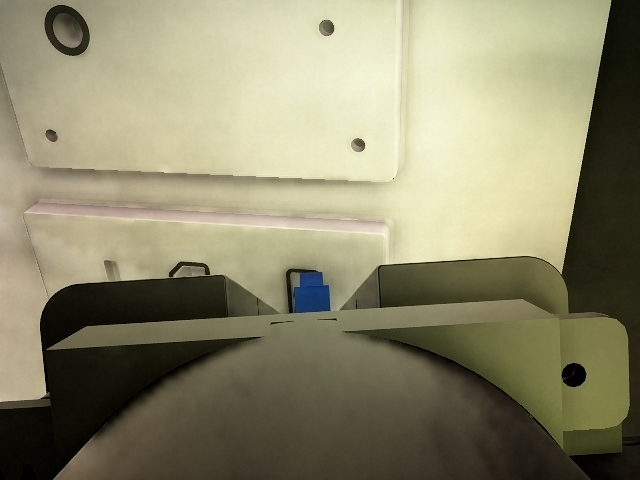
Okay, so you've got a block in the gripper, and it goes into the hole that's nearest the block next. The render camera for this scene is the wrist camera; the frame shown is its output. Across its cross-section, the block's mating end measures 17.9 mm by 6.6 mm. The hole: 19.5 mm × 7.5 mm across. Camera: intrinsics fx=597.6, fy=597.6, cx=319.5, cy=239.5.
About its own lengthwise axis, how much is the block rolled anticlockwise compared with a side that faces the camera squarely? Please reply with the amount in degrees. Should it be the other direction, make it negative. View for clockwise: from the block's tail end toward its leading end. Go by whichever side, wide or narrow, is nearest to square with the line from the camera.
1
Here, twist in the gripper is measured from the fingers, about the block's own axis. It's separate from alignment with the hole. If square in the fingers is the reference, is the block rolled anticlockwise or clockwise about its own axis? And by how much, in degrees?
clockwise, 1°
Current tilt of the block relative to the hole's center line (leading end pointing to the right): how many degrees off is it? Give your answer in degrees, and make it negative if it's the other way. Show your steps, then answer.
Leading end at [312, 298]
10 mm back along its center line: [313, 317]
If it were straight, that would be at [305, 318]
The difference has a component of 7.8 px to the right
At about 3.55 px/mm, that's 7.8 / 3.55 = 2.2 mm
Its tail end leans asin(2.2 / 10) = 13° that way, so its leading end points to the left
Final answer: -13
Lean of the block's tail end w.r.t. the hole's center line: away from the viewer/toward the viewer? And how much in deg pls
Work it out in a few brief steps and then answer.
Leading end at [312, 298]
10 mm back along its center line: [313, 317]
If it were straight, that would be at [305, 318]
The difference has a component of 2.5 px toward the viewer
At about 2.8 px/mm, that's 2.5 / 2.8 = 0.9 mm
Its tail end leans asin(0.9 / 10) = 5° that way, so its leading end points away from the viewer
Final answer: toward, 5°
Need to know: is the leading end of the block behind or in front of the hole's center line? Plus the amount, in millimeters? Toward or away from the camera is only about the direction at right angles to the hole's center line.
in front, 5.6 mm
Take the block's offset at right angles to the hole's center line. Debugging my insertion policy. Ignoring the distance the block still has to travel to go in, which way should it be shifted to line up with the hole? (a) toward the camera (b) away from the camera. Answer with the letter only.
b
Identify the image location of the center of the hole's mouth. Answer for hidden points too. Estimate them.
[305, 301]
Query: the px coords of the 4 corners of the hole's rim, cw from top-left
[291, 273], [316, 275], [318, 327], [295, 325]
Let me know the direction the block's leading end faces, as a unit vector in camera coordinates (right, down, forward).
[-0.04, -0.47, 0.88]
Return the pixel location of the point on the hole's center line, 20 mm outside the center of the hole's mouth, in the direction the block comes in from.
[289, 341]
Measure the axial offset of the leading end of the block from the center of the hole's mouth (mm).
4.7 mm
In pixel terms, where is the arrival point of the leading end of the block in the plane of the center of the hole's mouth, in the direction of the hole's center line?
[315, 289]
